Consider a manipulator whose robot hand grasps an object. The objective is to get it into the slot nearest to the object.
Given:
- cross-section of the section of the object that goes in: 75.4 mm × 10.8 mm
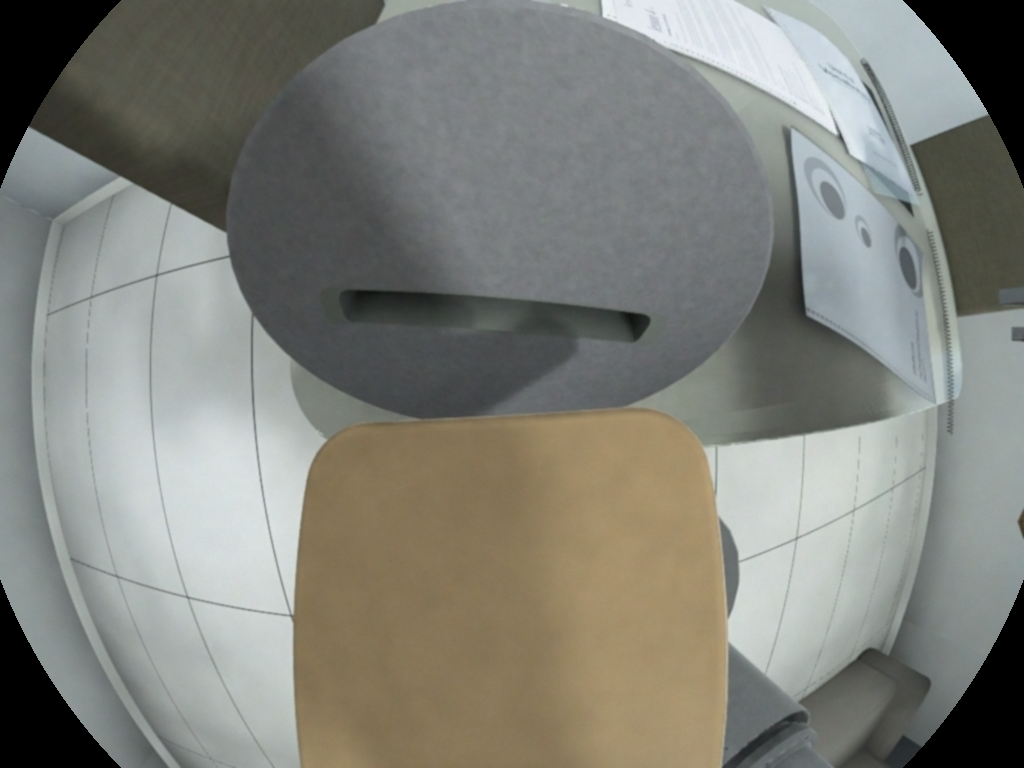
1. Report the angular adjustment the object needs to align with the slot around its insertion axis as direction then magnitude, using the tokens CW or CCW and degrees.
CW 16
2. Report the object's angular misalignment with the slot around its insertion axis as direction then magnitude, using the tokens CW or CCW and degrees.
CCW 16
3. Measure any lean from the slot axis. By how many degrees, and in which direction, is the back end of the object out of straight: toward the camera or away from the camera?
3°, away from the camera
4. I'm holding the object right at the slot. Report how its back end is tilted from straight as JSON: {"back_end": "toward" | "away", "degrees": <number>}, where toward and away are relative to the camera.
{"back_end": "away", "degrees": 3}
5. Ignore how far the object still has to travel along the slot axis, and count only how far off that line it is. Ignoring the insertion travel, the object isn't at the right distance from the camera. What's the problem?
It's too close to the camera.
